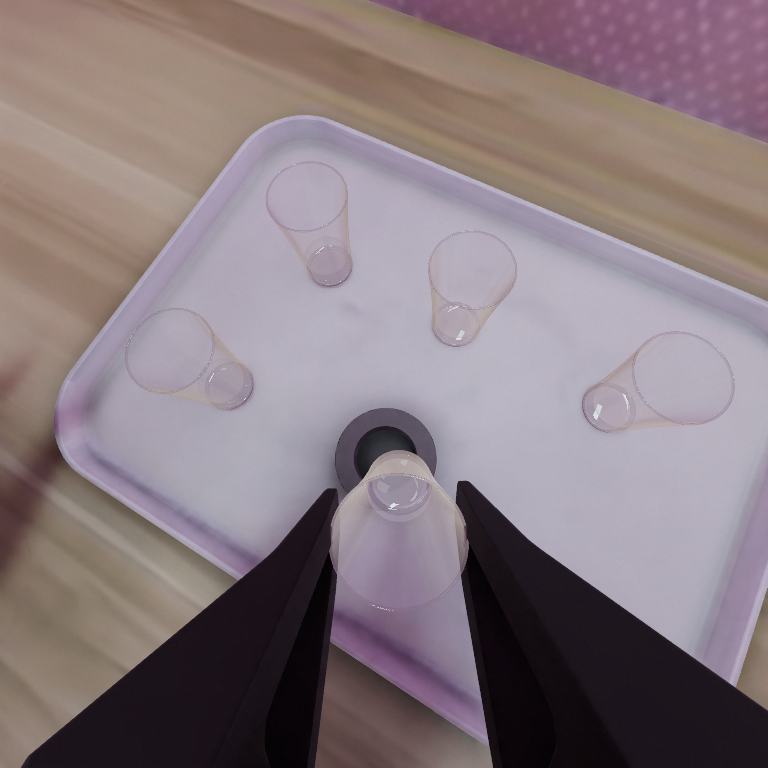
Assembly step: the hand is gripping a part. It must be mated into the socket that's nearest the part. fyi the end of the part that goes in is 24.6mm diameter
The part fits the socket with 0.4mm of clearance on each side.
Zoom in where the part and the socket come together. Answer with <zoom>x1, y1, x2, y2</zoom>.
<zoom>310, 380, 490, 560</zoom>
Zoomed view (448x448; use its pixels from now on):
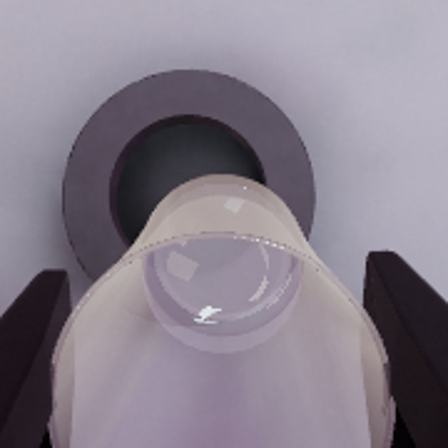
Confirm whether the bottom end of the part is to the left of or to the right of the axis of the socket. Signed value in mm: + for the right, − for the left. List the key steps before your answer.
Lower end at (222, 252), socket at (187, 193)
Gap along the axis ≈ 9.2 mm
Pushed straight in, it lands at (223, 253)
Its miss has a component of 35.2 px to the right
Scale that way ≈ 6.3 px/mm
Offset = 35.2 / 6.3 = 5.6 mm
Answer: +5.6
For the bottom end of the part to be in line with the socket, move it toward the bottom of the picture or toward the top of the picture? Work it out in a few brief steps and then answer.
Lower end at (222, 252), socket at (187, 193)
Gap along the axis ≈ 9.2 mm
Pushed straight in, it lands at (223, 253)
Its miss has a component of 59.9 px toward the bottom of the picture
Scale that way ≈ 6.43 px/mm
Offset = 59.9 / 6.43 = 9.3 mm
Answer: up
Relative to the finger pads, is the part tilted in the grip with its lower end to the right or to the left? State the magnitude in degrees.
right, 2°
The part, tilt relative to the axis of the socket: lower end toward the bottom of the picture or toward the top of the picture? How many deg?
up, 16°
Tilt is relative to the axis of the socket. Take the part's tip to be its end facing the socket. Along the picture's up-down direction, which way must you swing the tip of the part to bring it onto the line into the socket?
Downward
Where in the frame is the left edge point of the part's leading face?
(142, 252)
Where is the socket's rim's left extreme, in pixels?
(108, 193)
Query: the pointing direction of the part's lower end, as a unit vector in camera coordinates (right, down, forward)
[0.05, -0.03, 1.00]
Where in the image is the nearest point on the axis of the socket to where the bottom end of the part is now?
(184, 188)
